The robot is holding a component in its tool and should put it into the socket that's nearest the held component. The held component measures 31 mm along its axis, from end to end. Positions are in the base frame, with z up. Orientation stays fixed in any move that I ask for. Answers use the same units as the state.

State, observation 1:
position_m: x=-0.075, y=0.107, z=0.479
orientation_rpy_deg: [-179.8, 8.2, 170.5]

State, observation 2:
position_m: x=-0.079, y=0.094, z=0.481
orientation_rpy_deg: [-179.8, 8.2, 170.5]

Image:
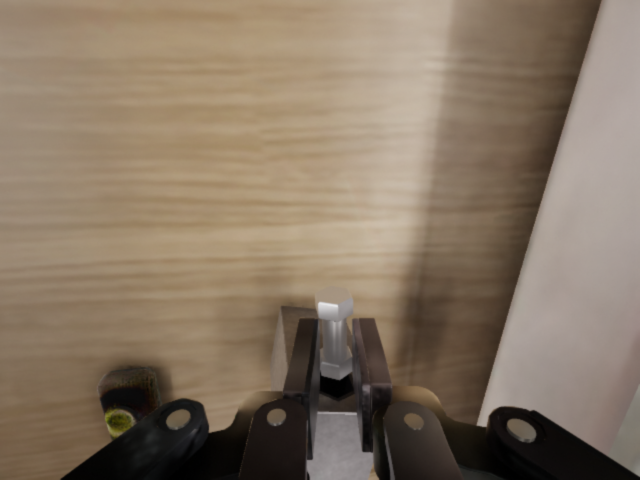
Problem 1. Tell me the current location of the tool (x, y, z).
x=-0.079, y=0.094, z=0.481
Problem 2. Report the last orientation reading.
[-179.8, 8.2, 170.5]
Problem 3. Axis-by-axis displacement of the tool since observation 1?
x=-0.004, y=-0.013, z=0.002
